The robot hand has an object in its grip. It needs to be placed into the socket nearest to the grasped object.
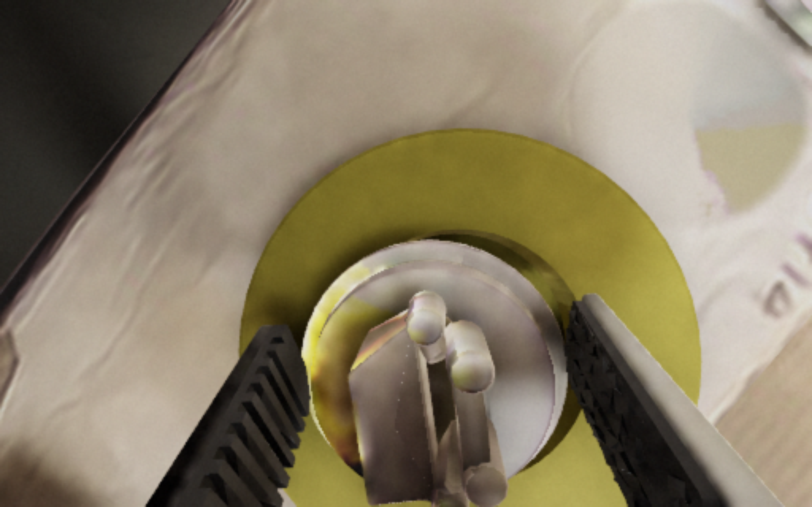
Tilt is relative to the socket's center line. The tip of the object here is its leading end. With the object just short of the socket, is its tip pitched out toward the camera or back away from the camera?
Out toward the camera
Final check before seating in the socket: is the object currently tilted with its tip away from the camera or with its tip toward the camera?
It is tilted with its tip 6° toward the camera.
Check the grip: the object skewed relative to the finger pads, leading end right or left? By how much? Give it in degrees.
1 degree right
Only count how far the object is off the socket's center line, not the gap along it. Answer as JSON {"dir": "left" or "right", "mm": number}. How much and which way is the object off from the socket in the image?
{"dir": "left", "mm": 8}
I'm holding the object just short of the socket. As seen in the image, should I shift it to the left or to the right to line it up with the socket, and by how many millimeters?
To the right, 8 mm
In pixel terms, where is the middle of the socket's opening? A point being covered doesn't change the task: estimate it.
(459, 356)
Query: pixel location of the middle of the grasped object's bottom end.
(429, 366)
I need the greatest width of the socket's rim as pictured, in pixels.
260
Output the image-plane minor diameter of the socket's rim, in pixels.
252
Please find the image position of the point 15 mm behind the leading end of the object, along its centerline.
(428, 396)
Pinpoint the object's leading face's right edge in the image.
(560, 349)
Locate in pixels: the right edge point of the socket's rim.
(589, 337)
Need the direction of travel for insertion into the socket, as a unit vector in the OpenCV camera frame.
[0.07, 0.01, 1.00]
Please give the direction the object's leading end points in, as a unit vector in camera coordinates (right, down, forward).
[0.09, -0.10, 0.99]
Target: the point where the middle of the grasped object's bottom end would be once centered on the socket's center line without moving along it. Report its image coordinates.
(461, 362)
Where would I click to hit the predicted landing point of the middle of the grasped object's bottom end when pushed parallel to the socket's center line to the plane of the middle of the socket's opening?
(429, 360)
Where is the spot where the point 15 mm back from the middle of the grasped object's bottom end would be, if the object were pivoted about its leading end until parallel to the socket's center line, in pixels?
(430, 388)
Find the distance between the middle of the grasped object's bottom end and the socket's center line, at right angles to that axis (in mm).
8
